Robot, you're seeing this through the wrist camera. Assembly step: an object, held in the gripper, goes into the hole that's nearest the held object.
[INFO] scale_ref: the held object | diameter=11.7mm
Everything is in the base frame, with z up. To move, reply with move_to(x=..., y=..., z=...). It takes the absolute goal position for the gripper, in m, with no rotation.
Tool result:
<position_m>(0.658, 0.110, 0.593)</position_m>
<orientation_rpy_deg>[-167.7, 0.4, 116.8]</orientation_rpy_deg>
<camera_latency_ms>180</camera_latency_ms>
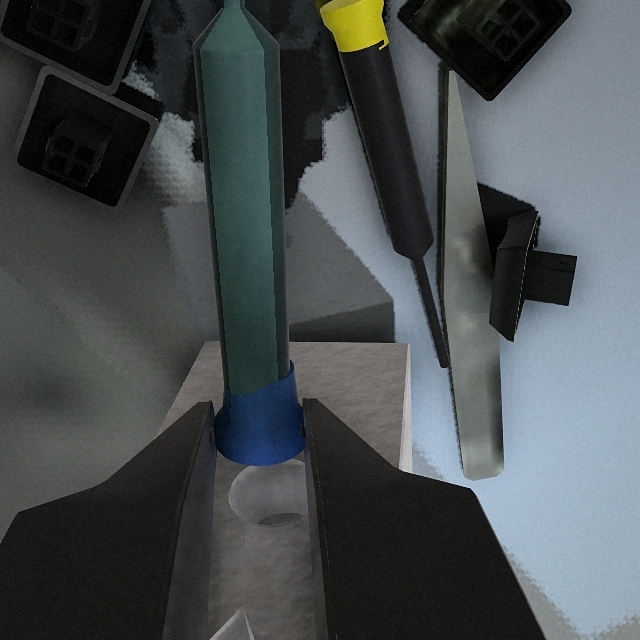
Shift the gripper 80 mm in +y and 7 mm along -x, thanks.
move_to(x=0.651, y=0.190, z=0.593)
